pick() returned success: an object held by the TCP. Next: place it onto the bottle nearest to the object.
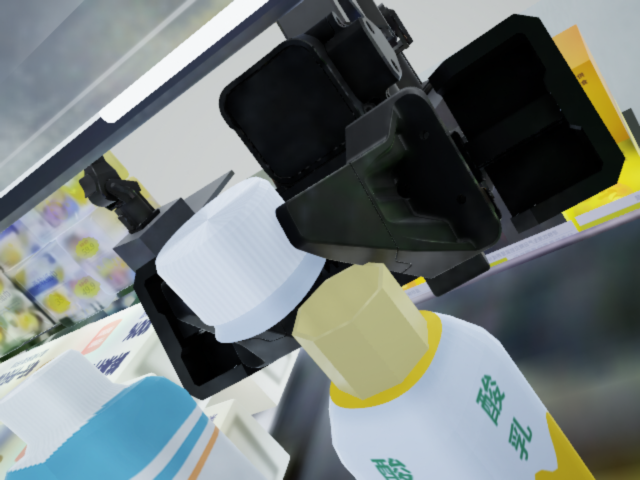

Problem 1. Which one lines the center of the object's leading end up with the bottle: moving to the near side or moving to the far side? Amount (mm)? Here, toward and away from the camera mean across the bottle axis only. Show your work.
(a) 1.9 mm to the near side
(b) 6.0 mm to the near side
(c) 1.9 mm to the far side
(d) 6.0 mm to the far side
Bottom at (270, 292), bottle at (337, 299)
Gap along the axis ≈ 11.7 mm
Pushed straight on, it lands at (296, 322)
Its miss has a component of 9.1 px to the far side
Scale that way ≈ 1.52 px/mm
Offset = 9.1 / 1.52 = 6.0 mm
So: b
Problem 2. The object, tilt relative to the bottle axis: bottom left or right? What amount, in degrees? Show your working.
Bottom at (270, 292)
20 mm back along its center line: (223, 238)
If it were straight, that would be at (224, 237)
The difference has a component of 0.8 px left
At about 3.86 px/mm, that's 0.8 / 3.86 = 0.2 mm
Its rear end leans asin(0.2 / 20) = 1° that way, so its bottom points right
So: right, 1 degree
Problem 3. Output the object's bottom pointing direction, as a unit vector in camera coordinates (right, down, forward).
[0.59, 0.73, 0.34]
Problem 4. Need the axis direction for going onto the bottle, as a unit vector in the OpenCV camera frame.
[0.58, 0.74, 0.33]
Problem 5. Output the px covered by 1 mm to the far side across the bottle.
1.6
